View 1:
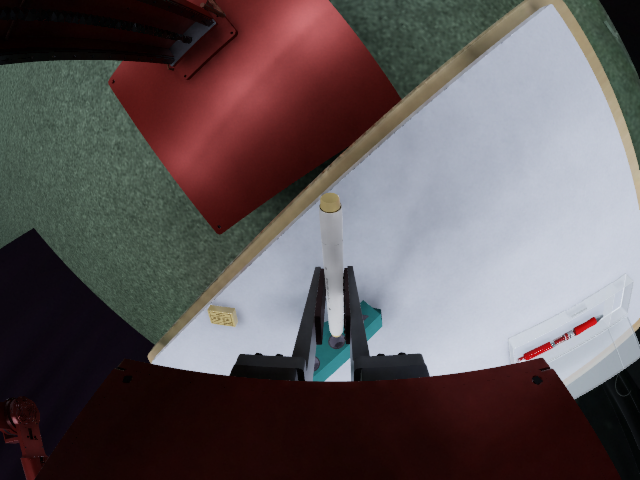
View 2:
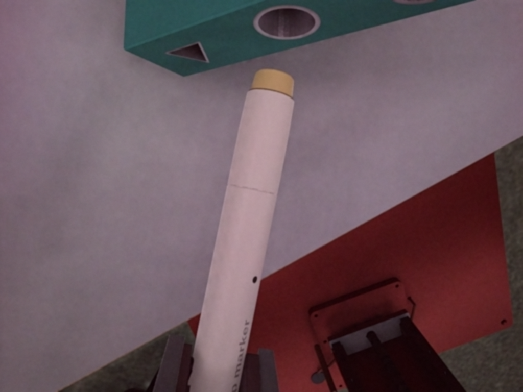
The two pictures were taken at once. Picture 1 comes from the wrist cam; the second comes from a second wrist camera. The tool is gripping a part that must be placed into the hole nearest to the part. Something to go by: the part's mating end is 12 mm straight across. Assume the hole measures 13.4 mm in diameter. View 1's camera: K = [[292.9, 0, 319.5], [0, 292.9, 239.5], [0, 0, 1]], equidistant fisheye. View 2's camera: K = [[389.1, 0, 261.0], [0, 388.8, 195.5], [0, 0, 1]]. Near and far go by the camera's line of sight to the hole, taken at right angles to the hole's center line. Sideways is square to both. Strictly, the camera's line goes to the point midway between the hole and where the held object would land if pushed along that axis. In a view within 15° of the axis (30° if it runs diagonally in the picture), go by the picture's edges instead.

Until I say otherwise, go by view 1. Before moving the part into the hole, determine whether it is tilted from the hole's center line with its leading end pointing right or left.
left
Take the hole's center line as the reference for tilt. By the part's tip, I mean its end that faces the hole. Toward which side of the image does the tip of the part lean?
Left
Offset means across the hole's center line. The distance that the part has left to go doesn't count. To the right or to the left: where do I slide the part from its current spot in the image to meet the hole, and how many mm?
To the left, 3.1 mm
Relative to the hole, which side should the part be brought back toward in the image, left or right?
Left
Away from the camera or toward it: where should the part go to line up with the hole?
Toward it
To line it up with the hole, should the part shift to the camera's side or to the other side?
the camera's side
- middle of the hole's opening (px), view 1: (336, 341)
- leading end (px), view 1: (336, 332)
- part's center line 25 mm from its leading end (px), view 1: (335, 318)
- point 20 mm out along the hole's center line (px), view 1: (332, 332)
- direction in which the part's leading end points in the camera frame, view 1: [0.07, 0.70, 0.71]
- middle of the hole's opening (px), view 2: (286, 23)
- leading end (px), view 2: (275, 75)
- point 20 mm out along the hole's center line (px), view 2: (285, 107)
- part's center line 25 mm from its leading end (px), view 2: (254, 177)
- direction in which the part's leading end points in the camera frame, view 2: [0.19, -0.98, 0.02]
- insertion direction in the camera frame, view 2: [0.02, -1.00, 0.07]
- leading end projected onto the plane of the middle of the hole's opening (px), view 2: (275, 30)
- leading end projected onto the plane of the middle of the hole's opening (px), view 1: (338, 337)
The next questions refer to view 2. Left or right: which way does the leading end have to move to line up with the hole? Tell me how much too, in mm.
2.5 mm right
